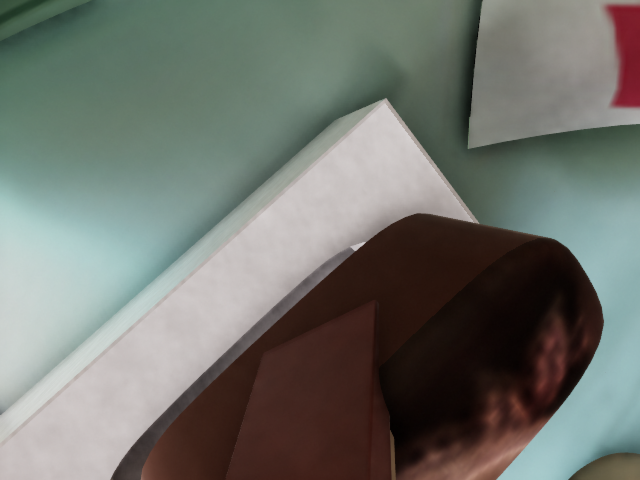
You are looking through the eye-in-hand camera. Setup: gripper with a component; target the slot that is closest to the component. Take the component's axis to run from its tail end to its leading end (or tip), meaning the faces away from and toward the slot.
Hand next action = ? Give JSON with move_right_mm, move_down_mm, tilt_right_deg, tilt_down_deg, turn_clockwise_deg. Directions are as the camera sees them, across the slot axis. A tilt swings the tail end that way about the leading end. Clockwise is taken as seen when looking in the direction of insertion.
{"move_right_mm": -5.8, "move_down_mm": 7.3, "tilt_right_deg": -3, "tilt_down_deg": -7, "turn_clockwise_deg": 0}
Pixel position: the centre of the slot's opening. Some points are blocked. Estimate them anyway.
(275, 393)
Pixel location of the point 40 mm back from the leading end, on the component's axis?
(423, 463)
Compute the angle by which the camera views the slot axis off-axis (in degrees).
22°
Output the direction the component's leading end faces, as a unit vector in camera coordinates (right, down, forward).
[-0.38, -0.15, 0.91]
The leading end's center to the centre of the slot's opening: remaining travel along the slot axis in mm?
11.3 mm
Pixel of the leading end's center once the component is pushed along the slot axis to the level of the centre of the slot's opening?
(301, 357)
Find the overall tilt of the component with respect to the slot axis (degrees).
8°
